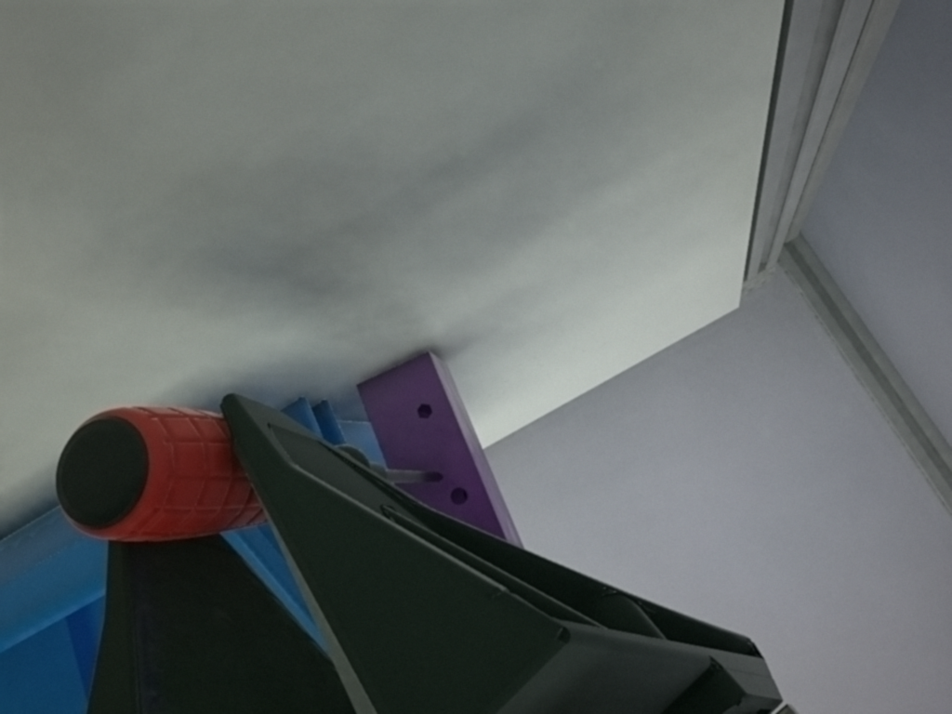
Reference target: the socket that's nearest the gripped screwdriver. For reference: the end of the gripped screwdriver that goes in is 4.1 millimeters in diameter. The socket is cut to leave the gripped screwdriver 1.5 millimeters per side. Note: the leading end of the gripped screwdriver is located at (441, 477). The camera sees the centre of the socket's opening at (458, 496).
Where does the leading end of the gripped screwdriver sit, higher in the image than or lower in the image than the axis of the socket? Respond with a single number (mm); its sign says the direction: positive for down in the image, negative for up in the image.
-7.6
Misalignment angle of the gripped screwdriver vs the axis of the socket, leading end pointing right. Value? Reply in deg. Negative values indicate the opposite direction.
5
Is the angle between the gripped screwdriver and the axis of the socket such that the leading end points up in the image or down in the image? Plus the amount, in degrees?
1° down
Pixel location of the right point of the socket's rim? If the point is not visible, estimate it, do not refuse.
(467, 496)
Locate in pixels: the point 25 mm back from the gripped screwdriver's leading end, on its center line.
(420, 476)
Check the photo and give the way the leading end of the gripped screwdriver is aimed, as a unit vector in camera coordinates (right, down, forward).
[0.26, 0.19, 0.95]
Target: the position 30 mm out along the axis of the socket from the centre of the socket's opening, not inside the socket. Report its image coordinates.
(441, 499)
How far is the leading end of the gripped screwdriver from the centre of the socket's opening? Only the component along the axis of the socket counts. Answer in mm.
Can't tell exactly from nearly end-on: about 0 to 11 mm. A side view would help.
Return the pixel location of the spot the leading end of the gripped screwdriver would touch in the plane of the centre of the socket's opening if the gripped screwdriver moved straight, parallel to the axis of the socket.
(442, 477)
